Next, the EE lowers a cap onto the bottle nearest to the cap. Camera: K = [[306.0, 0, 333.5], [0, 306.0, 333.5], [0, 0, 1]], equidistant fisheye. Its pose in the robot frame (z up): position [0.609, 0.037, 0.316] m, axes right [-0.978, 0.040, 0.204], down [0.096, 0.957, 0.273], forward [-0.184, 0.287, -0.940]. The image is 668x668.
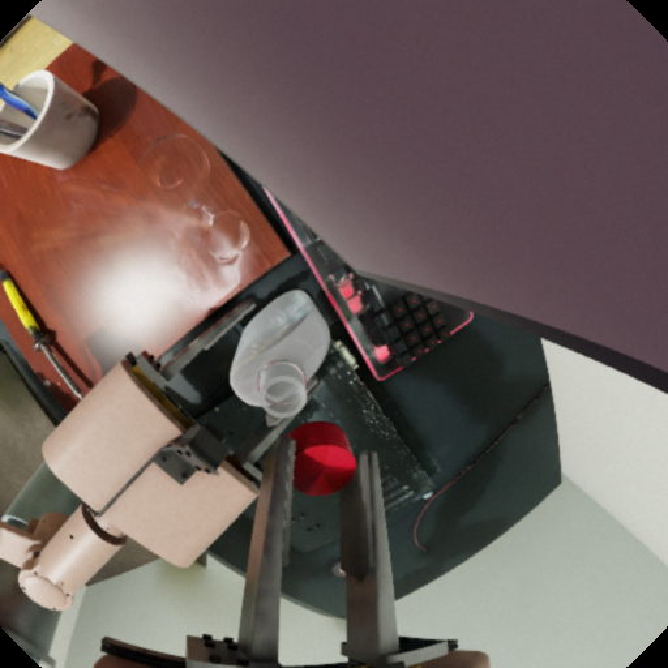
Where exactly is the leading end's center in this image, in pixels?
(316, 448)

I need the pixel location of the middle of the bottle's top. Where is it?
(283, 397)

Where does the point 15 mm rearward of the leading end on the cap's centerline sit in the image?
(321, 468)

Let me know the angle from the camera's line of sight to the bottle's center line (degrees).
28 degrees

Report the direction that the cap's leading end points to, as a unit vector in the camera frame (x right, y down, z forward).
[-0.20, -0.28, 0.94]

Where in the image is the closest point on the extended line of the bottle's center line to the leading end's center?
(286, 427)

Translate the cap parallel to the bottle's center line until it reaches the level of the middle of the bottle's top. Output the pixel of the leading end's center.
(308, 416)

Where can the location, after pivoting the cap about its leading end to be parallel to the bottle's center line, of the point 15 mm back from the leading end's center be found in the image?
(321, 468)

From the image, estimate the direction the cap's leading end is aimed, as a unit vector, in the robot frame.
[-0.01, 0.00, -1.00]

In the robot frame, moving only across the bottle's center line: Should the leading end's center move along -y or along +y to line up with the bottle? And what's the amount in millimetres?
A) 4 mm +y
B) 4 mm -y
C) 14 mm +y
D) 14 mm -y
D

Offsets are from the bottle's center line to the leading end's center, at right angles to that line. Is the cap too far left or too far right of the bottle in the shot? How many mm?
Right, 11 mm

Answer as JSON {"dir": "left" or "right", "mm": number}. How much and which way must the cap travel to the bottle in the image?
{"dir": "left", "mm": 11}

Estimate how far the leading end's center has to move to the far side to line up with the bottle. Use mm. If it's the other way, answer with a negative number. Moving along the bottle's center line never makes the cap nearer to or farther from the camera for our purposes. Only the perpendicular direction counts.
-14

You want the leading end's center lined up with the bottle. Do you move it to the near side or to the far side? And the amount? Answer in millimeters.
near side, 14 mm
